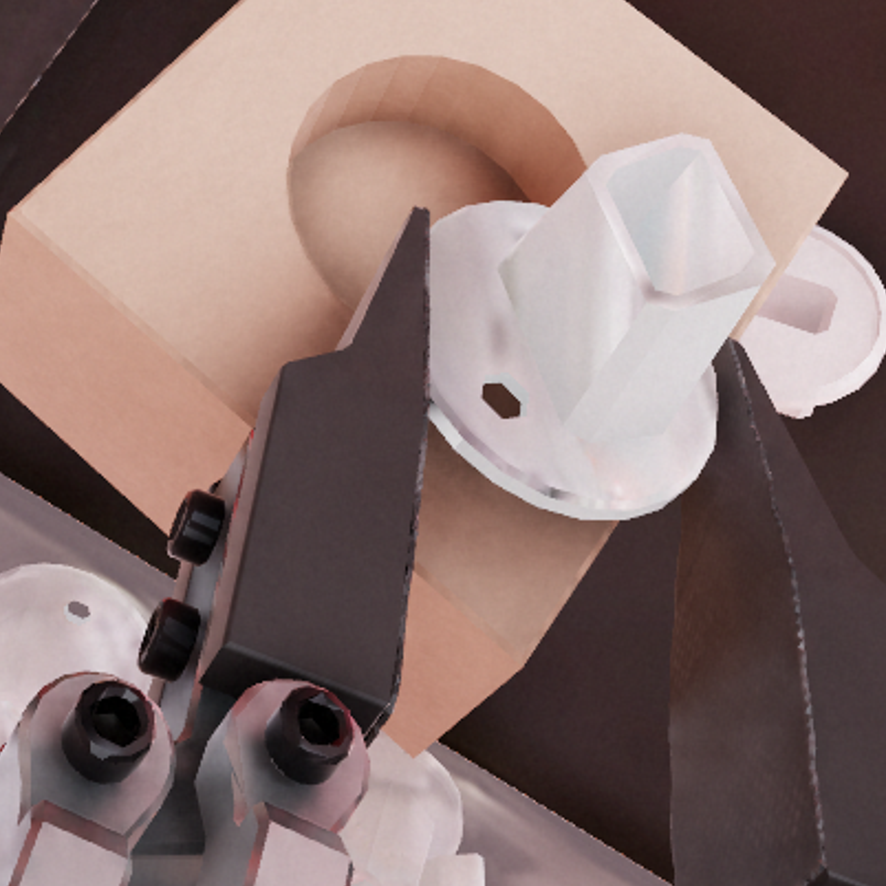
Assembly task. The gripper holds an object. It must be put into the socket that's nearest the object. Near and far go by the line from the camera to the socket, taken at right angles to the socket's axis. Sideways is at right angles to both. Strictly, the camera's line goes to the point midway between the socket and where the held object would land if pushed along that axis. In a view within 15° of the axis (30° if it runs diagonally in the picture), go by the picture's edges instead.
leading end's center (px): [552, 358]
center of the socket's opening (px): [445, 195]
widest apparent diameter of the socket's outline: 330 px
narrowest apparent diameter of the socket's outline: 280 px
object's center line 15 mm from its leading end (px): [625, 266]
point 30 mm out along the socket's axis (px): [536, 47]
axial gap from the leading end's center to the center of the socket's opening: 7.8 mm
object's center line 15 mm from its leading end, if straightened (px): [607, 292]
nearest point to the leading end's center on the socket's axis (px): [467, 160]
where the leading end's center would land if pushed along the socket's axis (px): [527, 388]

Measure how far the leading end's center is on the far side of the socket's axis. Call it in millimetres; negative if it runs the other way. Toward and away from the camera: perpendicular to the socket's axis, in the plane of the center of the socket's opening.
-12.3

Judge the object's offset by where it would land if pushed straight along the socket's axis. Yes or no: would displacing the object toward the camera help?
No

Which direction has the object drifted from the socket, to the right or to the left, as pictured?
It has drifted to the right.

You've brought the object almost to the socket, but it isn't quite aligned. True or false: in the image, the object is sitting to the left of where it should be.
False

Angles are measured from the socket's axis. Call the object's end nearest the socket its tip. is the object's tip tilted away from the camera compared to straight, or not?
no

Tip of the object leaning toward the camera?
Yes
